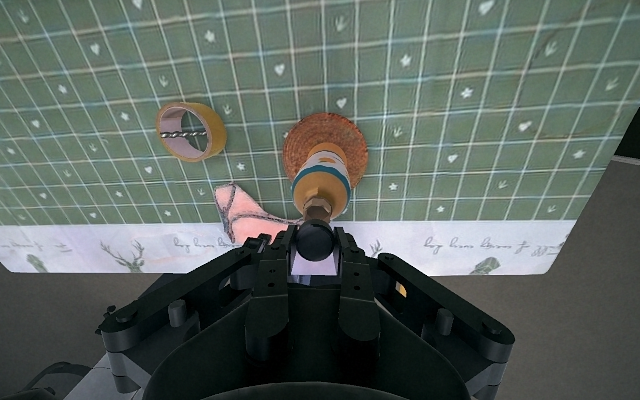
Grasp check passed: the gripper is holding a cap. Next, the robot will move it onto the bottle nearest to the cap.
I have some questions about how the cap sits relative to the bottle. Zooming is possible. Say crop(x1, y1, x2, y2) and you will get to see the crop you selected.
crop(270, 180, 370, 280)
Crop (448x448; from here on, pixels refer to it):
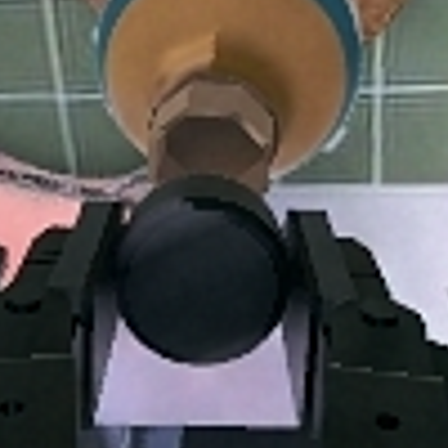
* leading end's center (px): (202, 247)
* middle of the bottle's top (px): (208, 165)
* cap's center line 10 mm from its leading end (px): (202, 269)
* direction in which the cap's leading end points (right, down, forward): [-0.02, -0.20, 0.98]
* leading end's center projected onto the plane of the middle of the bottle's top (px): (206, 222)
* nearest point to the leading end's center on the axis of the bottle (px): (203, 188)
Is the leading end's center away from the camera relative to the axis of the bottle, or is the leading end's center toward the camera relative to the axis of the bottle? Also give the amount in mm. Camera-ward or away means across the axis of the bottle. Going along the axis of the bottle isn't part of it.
away, 12.6 mm
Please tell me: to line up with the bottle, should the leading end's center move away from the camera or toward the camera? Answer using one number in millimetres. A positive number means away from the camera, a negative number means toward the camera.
-12.6
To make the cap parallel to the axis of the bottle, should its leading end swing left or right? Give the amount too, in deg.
right, 3.5°
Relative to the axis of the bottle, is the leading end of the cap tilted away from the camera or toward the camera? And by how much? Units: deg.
away, 14.0°
